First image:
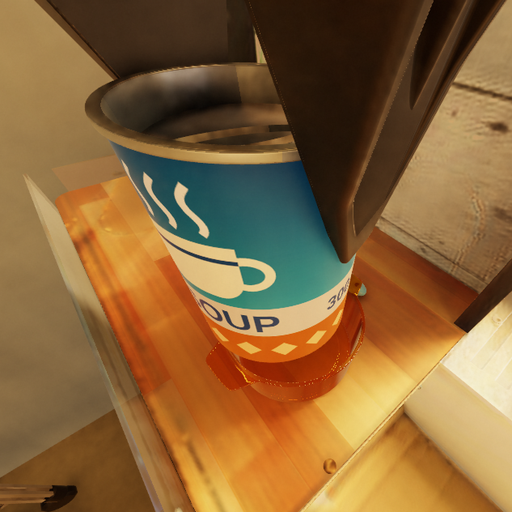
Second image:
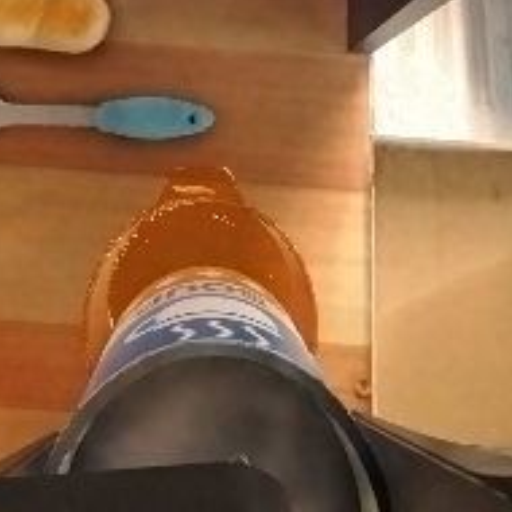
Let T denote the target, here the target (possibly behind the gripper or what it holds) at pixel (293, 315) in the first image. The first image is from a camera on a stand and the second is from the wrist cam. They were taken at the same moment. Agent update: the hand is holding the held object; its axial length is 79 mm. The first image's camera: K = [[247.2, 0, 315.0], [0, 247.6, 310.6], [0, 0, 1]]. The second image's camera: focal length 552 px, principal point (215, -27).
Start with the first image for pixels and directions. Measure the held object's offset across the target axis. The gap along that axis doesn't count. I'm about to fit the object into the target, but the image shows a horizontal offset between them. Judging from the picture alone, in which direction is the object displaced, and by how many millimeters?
Left, 8 mm.
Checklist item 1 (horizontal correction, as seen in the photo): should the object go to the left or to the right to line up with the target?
Right
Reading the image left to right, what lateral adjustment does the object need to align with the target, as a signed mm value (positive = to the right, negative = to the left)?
+8 mm
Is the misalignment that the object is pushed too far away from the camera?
No
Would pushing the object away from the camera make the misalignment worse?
No
